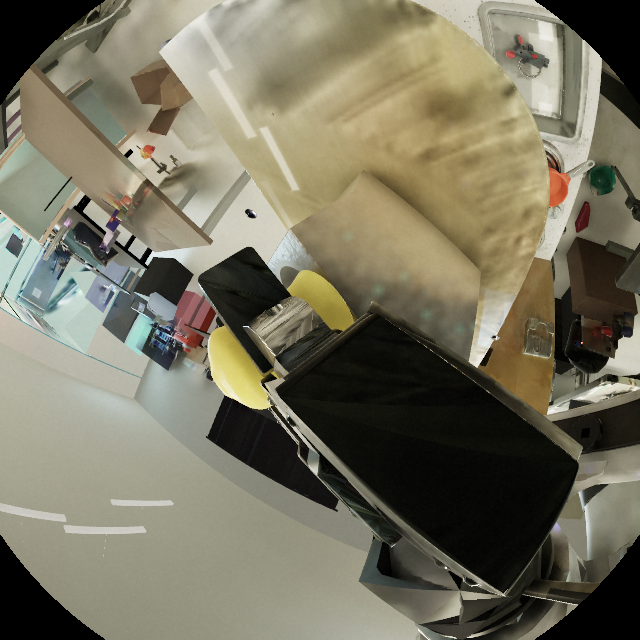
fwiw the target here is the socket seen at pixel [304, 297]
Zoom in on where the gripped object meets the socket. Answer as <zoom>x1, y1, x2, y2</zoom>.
<zoom>210, 140, 510, 440</zoom>
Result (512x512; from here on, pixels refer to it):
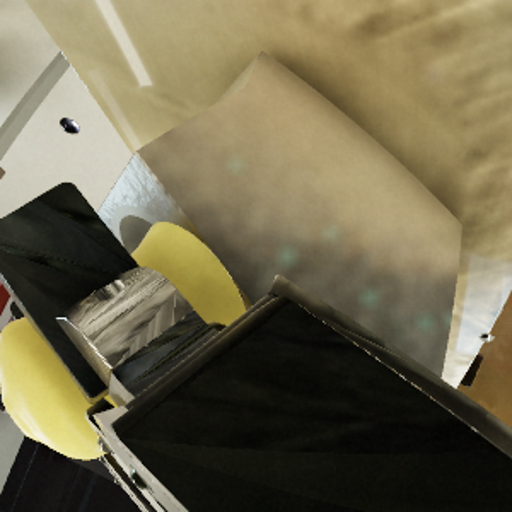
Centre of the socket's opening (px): (161,269)
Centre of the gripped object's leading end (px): (196,286)
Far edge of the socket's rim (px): (146,283)
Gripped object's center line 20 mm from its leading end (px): (126,337)
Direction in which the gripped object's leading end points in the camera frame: [0.75, -0.55, 0.37]
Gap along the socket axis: 4.4 mm
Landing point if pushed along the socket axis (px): (209,275)

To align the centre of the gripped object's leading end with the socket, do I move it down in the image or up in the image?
Up

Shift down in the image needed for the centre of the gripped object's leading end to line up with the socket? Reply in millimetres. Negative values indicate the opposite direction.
-9.0

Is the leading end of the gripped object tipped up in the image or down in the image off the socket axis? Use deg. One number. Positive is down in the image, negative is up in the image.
+4

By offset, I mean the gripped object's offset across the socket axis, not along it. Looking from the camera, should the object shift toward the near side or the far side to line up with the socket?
Far side

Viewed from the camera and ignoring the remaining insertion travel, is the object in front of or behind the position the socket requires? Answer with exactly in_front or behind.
in_front
